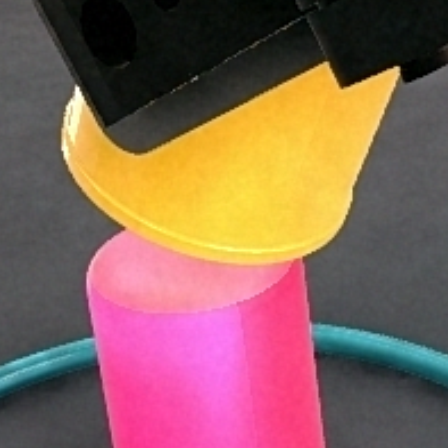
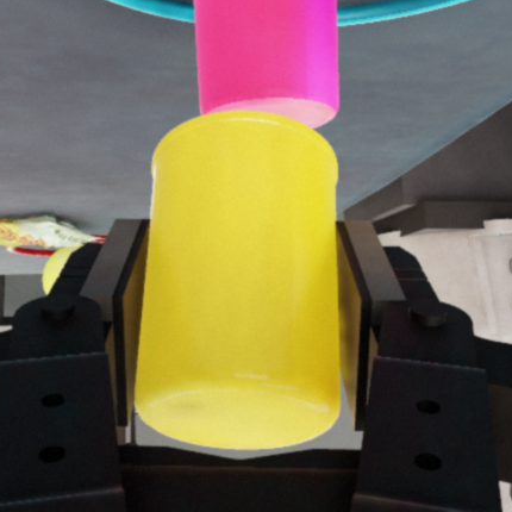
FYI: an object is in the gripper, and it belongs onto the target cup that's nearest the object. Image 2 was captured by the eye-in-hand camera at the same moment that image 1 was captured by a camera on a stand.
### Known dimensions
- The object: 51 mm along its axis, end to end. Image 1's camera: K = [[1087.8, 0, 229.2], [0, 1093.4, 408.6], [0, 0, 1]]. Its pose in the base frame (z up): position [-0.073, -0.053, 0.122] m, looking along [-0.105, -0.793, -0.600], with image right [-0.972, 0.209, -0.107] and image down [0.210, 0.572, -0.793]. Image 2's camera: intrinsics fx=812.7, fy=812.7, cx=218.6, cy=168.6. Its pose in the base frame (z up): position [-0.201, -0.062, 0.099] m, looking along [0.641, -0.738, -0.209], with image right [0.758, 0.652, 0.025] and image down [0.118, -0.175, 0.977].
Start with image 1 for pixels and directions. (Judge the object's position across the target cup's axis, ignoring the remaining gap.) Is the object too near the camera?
No

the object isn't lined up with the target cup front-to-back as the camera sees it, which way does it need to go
forward, toward the camera

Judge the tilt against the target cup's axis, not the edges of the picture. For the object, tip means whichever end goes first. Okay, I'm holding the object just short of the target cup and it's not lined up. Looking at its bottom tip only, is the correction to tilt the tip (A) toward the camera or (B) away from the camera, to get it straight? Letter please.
A

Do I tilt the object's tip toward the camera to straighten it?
Yes.

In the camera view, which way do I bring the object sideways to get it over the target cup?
To the left

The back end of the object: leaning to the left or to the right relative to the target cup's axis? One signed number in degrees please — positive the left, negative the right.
-20

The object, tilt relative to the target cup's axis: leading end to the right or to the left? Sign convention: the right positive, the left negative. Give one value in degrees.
-20
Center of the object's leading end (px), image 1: (208, 163)
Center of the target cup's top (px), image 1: (191, 252)
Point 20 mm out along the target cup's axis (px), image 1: (169, 103)
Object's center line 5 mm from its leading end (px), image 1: (218, 131)
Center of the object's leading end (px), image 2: (244, 169)
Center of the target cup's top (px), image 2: (269, 120)
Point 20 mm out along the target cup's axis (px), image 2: (273, 217)
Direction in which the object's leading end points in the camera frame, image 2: [0.05, -0.81, 0.59]
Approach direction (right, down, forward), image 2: [-0.03, -0.98, 0.21]
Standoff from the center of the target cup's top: 10 mm
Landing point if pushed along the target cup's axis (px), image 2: (243, 121)
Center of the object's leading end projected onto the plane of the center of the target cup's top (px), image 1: (217, 234)

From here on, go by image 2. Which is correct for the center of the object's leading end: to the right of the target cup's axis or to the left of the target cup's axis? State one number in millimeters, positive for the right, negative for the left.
-5

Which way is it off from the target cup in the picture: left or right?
Left
